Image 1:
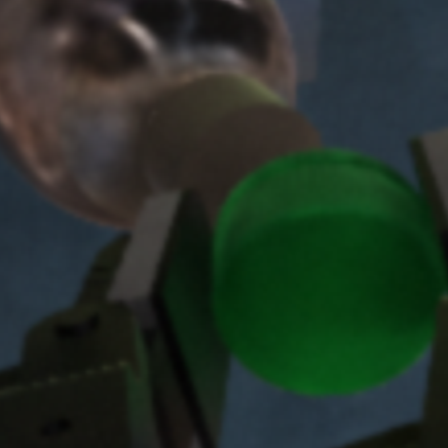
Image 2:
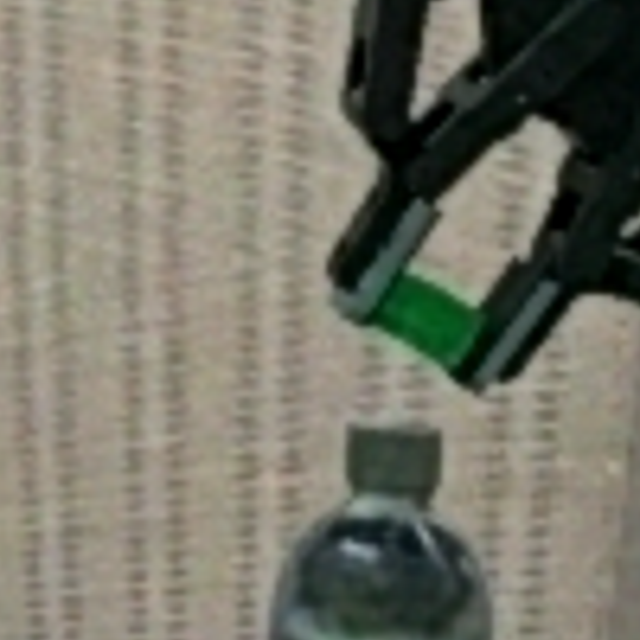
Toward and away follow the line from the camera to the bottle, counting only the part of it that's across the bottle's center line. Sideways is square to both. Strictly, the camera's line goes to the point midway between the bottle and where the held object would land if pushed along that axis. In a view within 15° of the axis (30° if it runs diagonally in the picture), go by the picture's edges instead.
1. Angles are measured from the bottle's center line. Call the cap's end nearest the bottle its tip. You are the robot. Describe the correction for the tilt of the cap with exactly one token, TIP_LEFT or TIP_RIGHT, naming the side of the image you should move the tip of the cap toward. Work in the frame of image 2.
TIP_RIGHT
